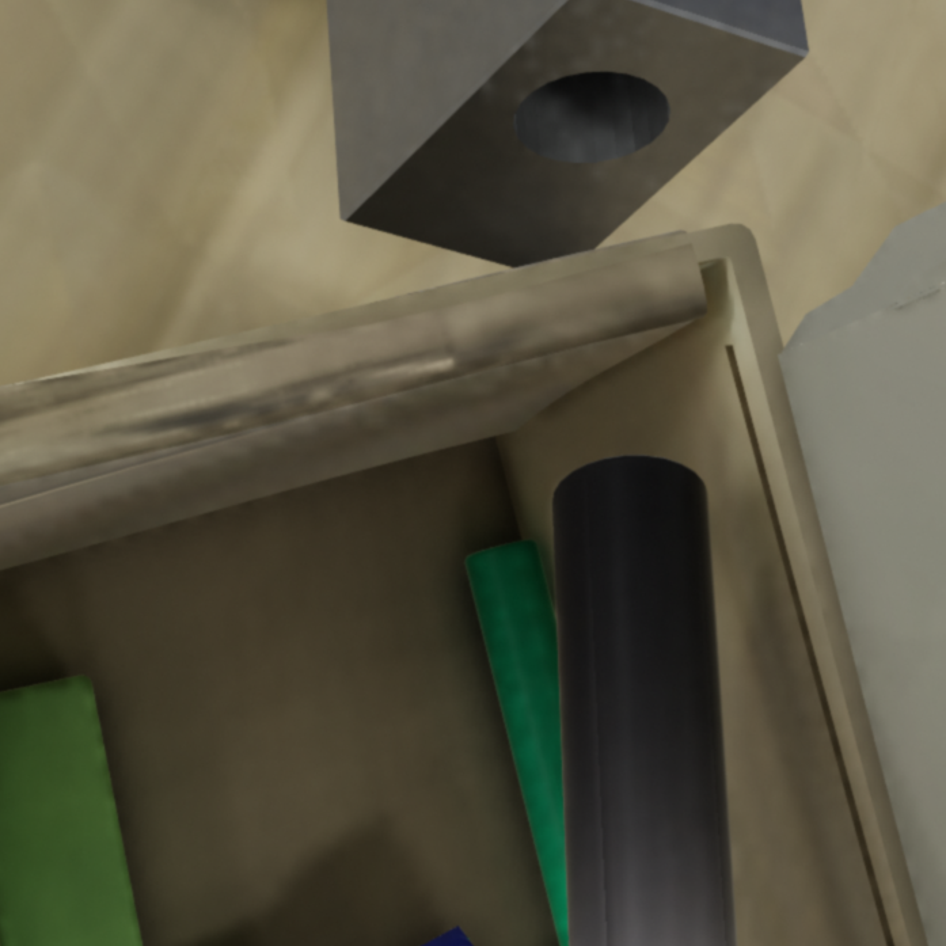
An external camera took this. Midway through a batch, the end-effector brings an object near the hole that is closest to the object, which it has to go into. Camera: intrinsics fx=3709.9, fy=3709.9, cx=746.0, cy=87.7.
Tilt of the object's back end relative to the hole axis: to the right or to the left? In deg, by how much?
Left, 2.9 deg
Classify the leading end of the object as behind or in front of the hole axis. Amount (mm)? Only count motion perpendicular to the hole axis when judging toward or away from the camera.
In front, 3.9 mm
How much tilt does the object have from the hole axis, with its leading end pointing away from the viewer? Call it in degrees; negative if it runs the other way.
1.3
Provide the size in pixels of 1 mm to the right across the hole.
9.6
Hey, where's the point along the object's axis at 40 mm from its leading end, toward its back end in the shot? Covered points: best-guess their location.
[649, 878]
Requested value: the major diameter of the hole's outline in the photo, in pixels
158 px
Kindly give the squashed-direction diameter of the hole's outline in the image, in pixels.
90 px
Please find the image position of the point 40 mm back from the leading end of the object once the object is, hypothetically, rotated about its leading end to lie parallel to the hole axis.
[672, 880]
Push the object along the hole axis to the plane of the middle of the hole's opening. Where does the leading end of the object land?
[586, 97]
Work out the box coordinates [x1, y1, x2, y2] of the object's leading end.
[552, 451, 707, 531]
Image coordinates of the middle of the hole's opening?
[591, 118]
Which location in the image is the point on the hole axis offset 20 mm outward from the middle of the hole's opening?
[609, 279]
